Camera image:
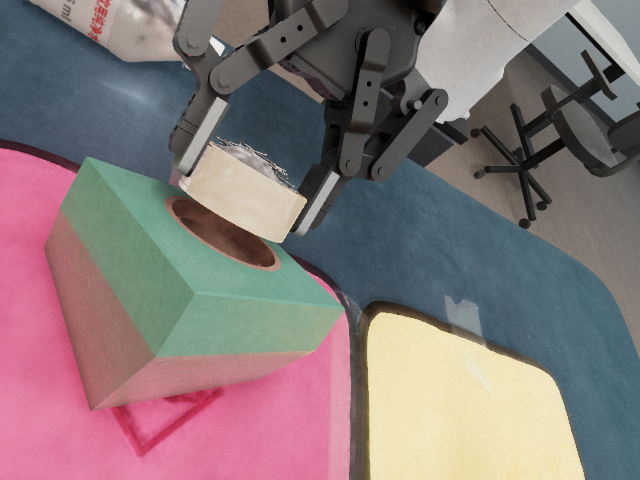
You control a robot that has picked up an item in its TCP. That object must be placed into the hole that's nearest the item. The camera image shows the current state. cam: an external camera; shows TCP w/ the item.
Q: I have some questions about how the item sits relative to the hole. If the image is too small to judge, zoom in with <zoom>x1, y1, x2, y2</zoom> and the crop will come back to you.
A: <zoom>90, 60, 330, 300</zoom>
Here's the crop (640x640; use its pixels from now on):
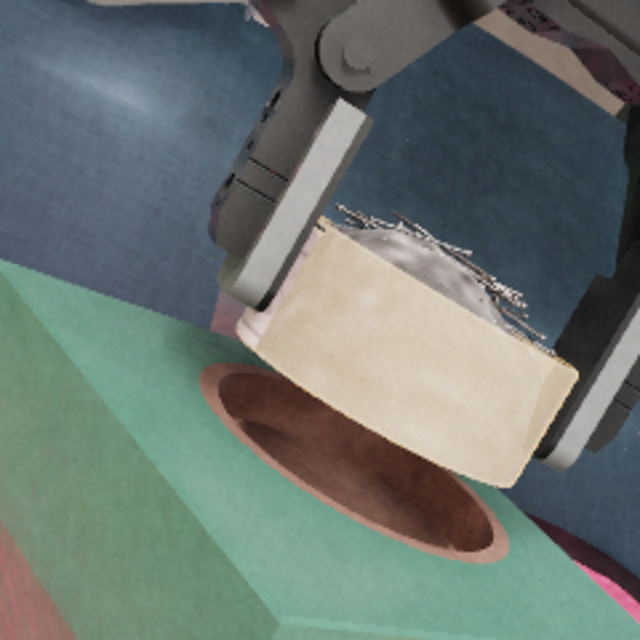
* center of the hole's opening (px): [361, 459]
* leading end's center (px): [378, 407]
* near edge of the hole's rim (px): [336, 502]
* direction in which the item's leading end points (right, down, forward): [-0.52, 0.85, 0.09]
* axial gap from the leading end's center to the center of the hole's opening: 12.1 mm
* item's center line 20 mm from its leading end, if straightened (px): [433, 317]
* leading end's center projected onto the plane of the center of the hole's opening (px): [345, 460]
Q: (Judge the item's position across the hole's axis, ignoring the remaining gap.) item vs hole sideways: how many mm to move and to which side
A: 2.5 mm, right
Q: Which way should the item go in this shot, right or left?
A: It should go right.
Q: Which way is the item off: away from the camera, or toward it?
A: toward
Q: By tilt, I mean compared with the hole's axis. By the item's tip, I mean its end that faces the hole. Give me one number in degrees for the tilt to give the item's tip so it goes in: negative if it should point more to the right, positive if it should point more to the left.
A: +2°
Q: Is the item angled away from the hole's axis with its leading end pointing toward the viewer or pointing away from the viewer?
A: toward
